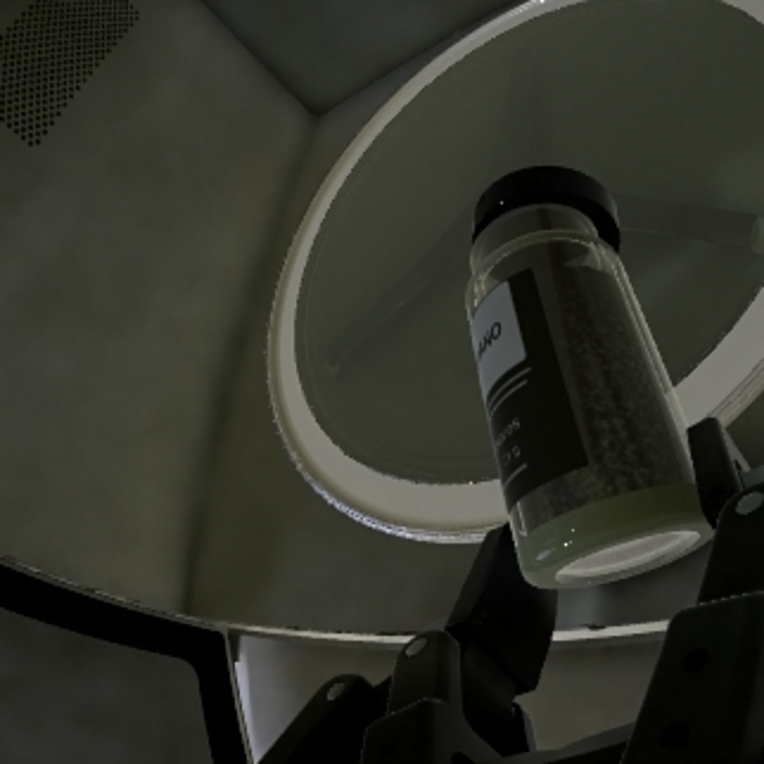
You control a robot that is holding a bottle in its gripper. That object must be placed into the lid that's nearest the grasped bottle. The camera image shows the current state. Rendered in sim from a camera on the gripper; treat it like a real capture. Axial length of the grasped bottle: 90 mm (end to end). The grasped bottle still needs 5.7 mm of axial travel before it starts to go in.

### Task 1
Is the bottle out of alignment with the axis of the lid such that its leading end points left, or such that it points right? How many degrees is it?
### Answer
left, 11°

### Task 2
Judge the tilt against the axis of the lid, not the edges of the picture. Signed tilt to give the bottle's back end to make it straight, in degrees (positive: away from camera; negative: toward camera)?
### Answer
+2°

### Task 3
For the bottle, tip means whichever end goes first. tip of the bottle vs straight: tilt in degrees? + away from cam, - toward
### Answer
+2°

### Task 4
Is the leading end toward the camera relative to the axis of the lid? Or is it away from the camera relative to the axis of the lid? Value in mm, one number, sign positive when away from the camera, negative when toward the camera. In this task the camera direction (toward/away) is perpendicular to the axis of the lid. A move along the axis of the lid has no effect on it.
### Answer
-3.5

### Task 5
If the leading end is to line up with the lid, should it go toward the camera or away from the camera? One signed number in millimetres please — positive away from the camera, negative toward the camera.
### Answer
3.5

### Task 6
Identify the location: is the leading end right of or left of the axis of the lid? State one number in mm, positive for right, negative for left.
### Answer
-3.5

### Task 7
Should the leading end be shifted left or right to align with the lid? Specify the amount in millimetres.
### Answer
right, 3.5 mm
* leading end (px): (534, 253)
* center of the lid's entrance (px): (546, 246)
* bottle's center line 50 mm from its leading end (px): (578, 402)
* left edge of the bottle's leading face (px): (470, 264)
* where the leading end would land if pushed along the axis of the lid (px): (534, 239)
